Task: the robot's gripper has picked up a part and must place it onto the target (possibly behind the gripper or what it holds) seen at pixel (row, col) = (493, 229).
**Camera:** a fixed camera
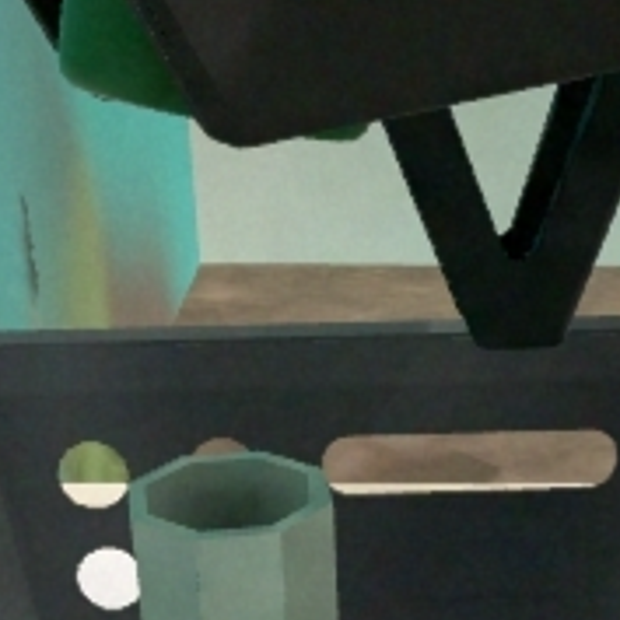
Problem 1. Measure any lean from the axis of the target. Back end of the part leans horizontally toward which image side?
Right
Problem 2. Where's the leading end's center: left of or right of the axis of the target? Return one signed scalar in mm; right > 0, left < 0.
+1
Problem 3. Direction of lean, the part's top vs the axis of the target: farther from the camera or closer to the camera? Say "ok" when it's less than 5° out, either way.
Farther
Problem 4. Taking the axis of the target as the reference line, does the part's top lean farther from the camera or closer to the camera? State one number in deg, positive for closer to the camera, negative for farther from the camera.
-9.2
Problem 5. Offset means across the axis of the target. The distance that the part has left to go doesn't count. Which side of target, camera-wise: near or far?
Near.
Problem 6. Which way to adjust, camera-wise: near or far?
Far.
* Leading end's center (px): [213, 114]
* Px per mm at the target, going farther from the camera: 4.9
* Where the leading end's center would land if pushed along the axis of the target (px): [242, 505]
